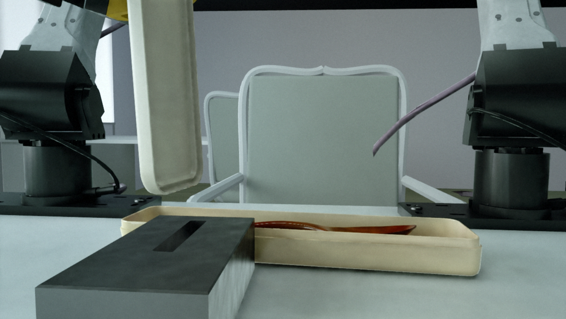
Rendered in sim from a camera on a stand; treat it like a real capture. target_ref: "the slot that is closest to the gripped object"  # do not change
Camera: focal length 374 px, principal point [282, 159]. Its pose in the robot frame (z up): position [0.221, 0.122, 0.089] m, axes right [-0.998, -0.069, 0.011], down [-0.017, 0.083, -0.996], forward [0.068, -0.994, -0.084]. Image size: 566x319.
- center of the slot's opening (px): [182, 233]
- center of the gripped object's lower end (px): [177, 189]
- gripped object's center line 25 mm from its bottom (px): [173, 141]
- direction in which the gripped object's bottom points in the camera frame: [0.05, 1.00, 0.07]
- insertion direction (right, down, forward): [-0.01, 1.00, 0.08]
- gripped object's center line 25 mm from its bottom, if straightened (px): [176, 141]
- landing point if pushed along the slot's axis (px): [177, 233]
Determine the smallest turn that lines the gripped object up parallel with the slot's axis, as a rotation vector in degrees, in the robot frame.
[-1, -3, 0]
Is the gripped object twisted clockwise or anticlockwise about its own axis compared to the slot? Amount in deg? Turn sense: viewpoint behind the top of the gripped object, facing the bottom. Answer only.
7° clockwise
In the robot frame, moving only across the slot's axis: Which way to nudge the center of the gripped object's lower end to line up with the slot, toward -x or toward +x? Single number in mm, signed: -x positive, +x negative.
+2.8
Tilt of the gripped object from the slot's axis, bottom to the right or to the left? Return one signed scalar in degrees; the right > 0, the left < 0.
+3
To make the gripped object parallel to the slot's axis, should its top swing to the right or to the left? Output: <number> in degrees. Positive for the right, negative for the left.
+3
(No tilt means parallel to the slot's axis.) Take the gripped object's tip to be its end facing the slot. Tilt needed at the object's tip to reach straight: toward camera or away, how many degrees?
Away, 2°
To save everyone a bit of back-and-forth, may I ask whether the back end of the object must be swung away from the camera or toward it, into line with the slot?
Toward
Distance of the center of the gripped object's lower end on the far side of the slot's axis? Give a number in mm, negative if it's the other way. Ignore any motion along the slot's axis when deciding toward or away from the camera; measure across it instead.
+0.9
